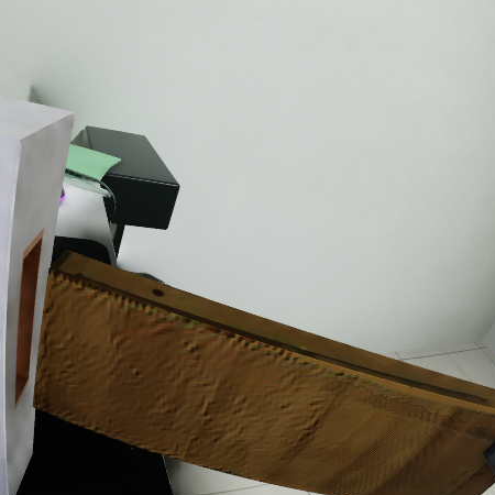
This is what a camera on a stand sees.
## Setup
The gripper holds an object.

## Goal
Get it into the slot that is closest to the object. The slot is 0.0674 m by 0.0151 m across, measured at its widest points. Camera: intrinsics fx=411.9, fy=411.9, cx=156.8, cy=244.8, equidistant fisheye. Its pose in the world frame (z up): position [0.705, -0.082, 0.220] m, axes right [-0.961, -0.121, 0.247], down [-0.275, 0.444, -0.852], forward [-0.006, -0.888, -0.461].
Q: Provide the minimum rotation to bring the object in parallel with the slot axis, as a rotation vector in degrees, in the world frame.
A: [0, 1, 5]
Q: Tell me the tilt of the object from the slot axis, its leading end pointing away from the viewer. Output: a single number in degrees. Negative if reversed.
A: 3.0
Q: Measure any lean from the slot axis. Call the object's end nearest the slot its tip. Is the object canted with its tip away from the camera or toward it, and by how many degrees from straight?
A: Tip away from the camera, 3.0°
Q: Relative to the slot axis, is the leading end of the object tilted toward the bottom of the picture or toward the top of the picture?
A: up
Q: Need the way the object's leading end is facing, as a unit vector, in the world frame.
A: [1.00, -0.09, 0.01]
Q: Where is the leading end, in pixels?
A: (45, 337)
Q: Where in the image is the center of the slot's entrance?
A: (25, 330)
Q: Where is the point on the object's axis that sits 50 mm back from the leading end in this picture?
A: (184, 387)
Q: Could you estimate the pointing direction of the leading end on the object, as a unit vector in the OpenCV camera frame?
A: [-0.94, -0.32, 0.06]
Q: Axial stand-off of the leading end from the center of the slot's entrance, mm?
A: 8 mm
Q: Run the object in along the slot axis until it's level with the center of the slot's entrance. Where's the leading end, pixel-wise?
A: (25, 330)
